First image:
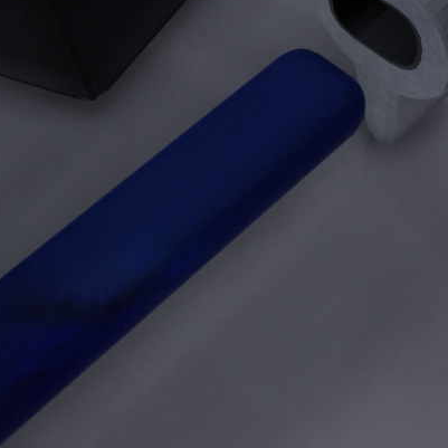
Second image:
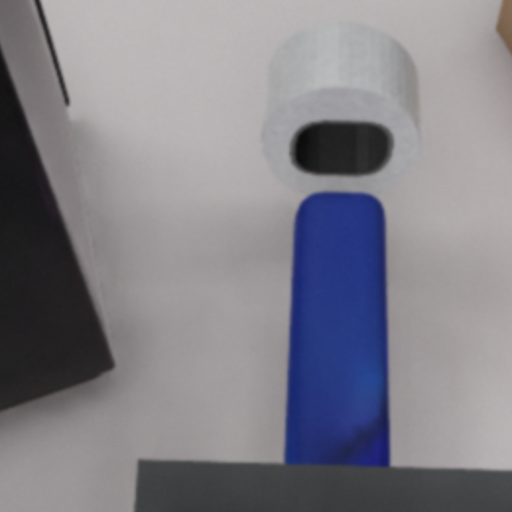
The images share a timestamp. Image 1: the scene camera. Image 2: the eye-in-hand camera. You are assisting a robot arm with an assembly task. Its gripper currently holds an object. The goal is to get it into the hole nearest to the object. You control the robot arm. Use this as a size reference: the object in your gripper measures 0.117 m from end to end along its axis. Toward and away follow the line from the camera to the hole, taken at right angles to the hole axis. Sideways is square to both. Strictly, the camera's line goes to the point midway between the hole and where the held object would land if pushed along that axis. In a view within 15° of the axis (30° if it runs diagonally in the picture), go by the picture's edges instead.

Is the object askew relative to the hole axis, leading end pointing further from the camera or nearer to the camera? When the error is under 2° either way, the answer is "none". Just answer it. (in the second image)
none

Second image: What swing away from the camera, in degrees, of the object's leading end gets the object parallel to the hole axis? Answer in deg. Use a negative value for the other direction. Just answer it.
-1

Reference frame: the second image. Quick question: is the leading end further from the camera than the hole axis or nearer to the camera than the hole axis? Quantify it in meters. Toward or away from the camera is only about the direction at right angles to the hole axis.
further, 0.0064 m

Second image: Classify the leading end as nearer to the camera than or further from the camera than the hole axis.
further
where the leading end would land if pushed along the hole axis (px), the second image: [339, 171]
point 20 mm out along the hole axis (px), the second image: [341, 224]
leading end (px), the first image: [339, 76]
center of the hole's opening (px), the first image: [373, 23]
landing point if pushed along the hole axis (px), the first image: [373, 46]
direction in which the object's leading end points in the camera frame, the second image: [0.00, -0.88, 0.48]
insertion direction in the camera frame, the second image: [-0.01, -0.89, 0.46]
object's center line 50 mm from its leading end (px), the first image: [111, 266]
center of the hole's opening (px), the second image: [341, 149]
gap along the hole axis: 0.0088 m
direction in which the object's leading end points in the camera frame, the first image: [0.74, -0.56, 0.38]
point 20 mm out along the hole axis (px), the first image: [290, 93]
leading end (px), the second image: [339, 202]

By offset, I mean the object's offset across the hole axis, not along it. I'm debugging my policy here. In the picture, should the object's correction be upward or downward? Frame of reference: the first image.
Upward
